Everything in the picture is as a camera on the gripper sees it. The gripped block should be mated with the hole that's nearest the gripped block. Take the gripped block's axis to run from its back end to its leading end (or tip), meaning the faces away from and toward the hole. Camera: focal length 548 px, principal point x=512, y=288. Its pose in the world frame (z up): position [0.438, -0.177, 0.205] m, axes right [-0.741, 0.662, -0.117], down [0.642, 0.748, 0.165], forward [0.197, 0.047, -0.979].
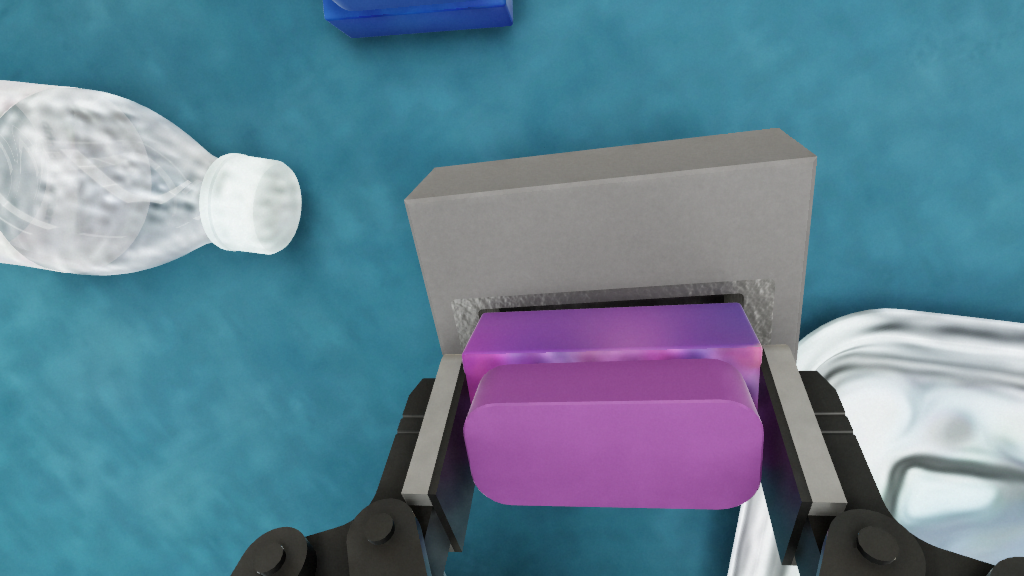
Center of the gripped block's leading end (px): x=608, y=361
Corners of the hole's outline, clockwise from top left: x=477, y=309, x=744, y=292, x=739, y=403, x=498, y=410
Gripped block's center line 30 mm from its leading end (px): x=610, y=438
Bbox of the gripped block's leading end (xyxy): [481, 300, 740, 413]
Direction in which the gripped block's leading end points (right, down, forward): [0.15, -0.39, 0.91]
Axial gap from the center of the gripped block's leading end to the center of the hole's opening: 2.4 mm
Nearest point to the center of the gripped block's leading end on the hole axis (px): x=609, y=362
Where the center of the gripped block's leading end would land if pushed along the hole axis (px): x=608, y=356
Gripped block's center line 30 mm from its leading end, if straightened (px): x=611, y=447
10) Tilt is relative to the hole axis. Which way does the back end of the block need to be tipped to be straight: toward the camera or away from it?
The back end needs to be tipped away from the camera.
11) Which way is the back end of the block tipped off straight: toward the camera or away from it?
The back end is tipped toward the camera.
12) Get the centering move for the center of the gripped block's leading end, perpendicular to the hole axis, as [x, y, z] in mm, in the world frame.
[0.1, 0.4, -0.1]
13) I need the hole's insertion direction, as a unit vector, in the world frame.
[-0.23, -0.22, -0.95]
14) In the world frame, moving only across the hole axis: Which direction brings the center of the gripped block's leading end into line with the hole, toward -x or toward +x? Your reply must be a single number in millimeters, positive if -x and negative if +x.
-0.1
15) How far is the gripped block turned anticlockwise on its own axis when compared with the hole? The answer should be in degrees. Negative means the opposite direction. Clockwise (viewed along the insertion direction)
-1
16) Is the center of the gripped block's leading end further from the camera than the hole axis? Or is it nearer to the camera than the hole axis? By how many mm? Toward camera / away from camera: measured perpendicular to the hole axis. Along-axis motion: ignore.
Nearer, 0.4 mm
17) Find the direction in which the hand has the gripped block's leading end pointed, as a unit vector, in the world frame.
[-0.18, -0.16, -0.97]
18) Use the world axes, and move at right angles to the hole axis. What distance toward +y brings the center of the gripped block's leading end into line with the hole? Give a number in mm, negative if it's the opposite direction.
0.4
